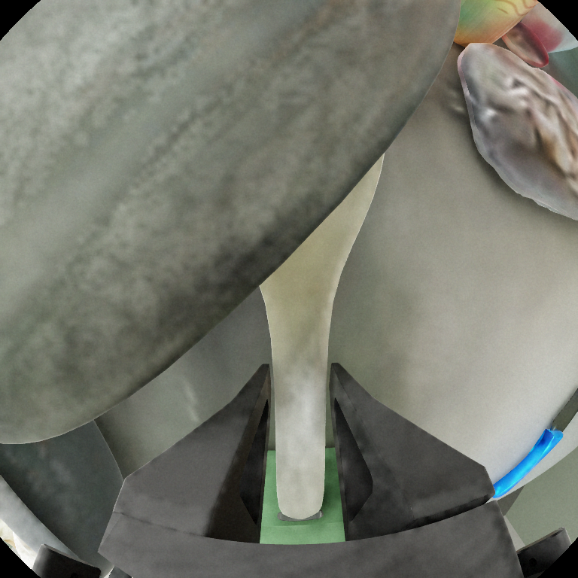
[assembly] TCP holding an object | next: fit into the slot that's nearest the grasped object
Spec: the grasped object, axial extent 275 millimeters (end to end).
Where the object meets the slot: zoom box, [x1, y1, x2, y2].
[230, 420, 380, 570]
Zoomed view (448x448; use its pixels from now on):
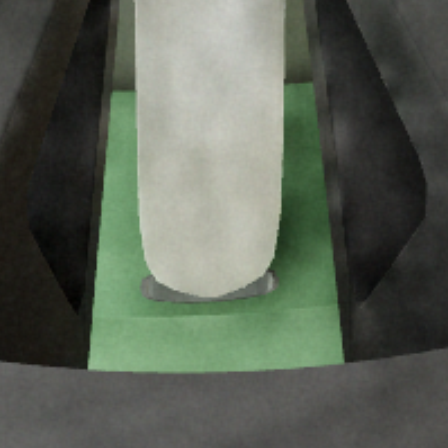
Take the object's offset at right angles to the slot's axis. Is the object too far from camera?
No
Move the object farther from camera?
Yes
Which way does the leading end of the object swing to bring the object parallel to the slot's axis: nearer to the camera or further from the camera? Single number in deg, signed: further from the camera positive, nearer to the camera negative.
1
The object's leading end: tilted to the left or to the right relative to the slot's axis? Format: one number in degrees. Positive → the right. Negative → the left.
0
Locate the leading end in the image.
(209, 282)
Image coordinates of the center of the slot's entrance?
(209, 284)
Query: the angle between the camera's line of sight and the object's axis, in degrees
32°
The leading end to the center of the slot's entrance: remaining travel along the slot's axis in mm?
3.4 mm
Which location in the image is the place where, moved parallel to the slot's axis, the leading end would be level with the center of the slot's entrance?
(209, 290)
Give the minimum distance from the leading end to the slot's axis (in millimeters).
1.5 mm
